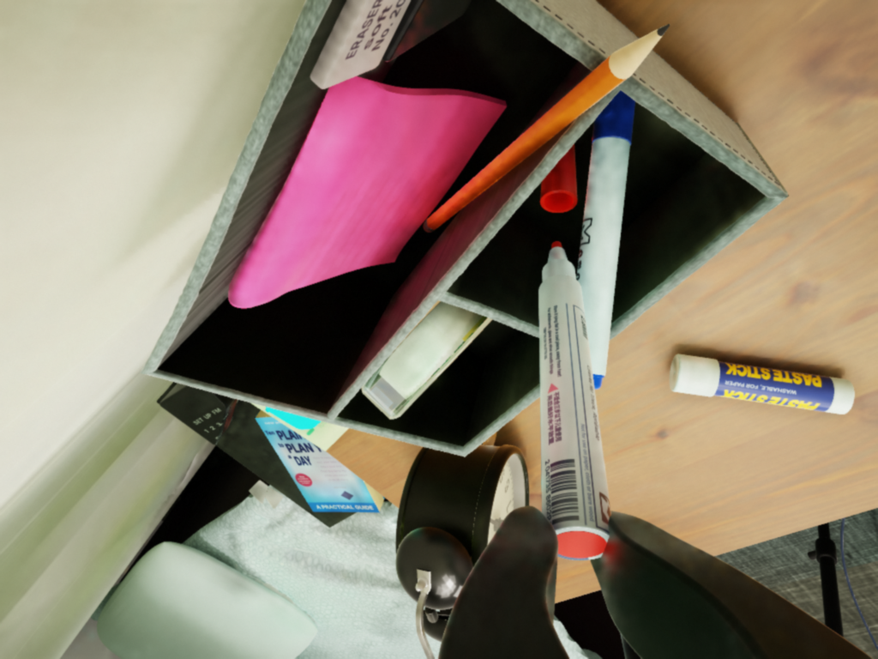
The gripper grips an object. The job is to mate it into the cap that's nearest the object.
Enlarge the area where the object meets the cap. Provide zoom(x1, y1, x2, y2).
zoom(440, 130, 650, 340)
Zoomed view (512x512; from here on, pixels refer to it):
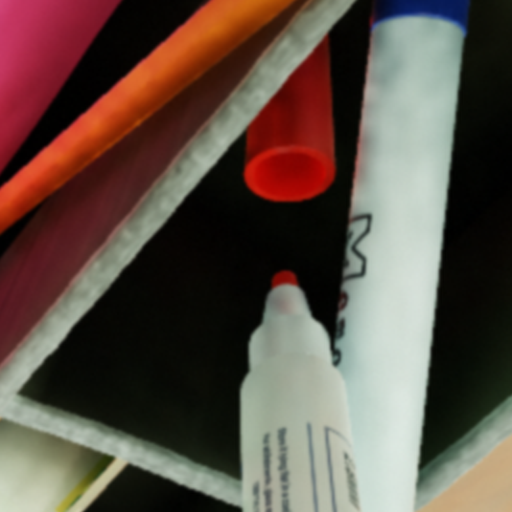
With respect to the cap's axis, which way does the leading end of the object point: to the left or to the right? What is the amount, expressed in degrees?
left, 3 deg
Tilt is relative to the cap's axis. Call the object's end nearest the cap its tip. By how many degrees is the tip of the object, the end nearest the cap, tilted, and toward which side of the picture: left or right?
3° to the left
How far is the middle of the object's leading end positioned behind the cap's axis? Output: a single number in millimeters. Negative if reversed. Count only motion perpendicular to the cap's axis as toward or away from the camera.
-3.5
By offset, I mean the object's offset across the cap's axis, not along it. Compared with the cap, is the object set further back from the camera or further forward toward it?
Further forward
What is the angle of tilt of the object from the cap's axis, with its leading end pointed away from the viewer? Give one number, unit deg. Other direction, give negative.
22
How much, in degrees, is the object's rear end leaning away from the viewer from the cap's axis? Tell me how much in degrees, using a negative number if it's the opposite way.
-22
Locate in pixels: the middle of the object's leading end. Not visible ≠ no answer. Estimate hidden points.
(284, 278)
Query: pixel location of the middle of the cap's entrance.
(289, 175)
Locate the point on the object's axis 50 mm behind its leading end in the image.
(299, 490)
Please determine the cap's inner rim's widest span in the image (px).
73 px
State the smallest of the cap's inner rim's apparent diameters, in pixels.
44 px
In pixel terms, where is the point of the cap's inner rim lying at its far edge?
(289, 197)
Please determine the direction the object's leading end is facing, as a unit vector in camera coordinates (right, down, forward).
[0.11, -0.68, 0.72]
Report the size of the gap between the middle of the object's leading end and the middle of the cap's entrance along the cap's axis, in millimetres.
23.0 mm
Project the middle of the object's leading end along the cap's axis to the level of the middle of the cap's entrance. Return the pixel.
(286, 162)
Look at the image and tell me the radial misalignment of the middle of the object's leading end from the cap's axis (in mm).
3.6 mm
